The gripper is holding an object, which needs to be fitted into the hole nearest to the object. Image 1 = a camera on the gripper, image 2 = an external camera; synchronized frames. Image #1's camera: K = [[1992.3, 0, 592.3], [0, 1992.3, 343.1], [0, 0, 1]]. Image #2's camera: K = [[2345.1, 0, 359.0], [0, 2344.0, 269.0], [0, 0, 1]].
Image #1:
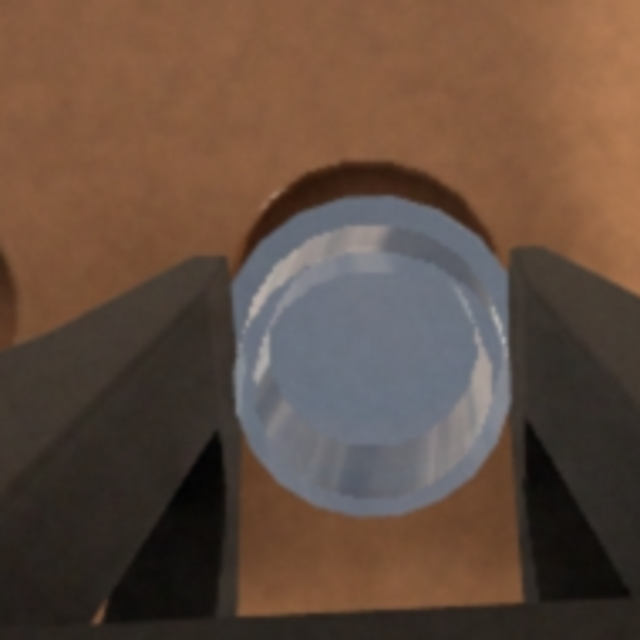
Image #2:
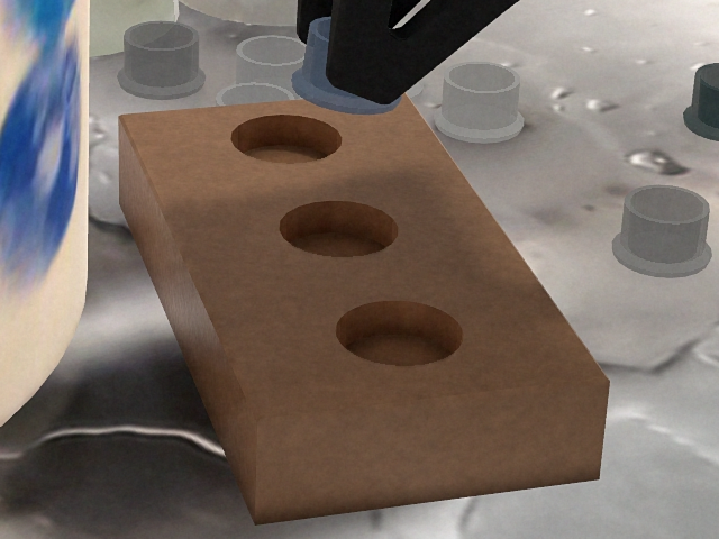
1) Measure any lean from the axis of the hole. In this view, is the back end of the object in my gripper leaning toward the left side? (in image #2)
No
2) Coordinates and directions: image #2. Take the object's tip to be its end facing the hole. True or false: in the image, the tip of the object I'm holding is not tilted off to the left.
False
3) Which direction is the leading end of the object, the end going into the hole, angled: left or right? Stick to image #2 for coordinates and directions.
left
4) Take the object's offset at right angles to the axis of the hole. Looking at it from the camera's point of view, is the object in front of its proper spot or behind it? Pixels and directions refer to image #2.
behind
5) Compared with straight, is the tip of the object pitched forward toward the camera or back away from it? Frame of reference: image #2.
The tip is pitched forward toward the camera.
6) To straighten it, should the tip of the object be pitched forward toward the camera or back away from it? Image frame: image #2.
The tip should be pitched back away from the camera.
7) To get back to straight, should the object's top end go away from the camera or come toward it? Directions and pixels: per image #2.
Toward
